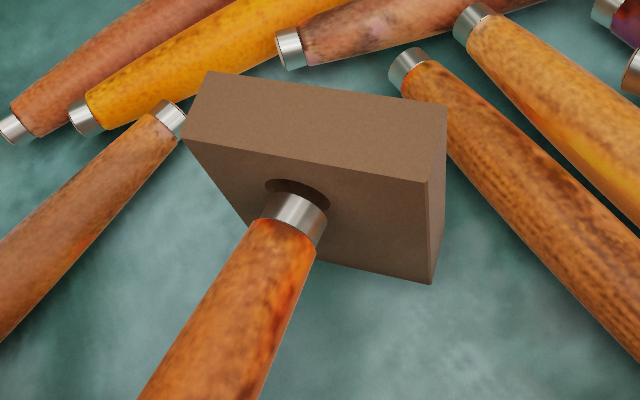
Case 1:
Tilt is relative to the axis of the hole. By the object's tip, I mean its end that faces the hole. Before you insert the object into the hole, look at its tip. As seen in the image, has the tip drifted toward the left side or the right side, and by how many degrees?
The right side, 8 degrees
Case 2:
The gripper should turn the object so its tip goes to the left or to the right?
So the tip goes to the left.
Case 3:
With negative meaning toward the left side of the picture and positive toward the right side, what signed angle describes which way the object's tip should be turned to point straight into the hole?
-8°
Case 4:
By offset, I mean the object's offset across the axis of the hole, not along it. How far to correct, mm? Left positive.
2 mm
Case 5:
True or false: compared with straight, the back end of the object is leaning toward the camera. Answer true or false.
true
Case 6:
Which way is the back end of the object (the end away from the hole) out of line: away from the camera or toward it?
Toward it
